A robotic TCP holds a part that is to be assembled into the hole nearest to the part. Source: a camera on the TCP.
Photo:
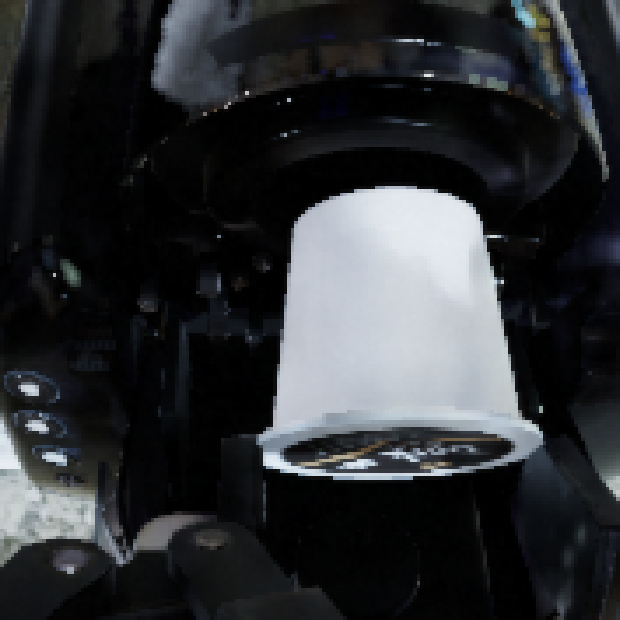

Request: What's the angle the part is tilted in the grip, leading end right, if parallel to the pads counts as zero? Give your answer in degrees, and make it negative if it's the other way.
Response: 0
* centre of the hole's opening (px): x=368, y=205
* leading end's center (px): x=387, y=230
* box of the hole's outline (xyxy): [249, 147, 487, 251]
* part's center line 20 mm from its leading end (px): x=393, y=329
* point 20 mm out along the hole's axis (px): x=374, y=301
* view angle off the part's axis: 66 deg
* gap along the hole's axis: 6.5 mm
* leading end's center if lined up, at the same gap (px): x=370, y=235
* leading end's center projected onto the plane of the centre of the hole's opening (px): x=385, y=199
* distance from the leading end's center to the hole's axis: 3.9 mm
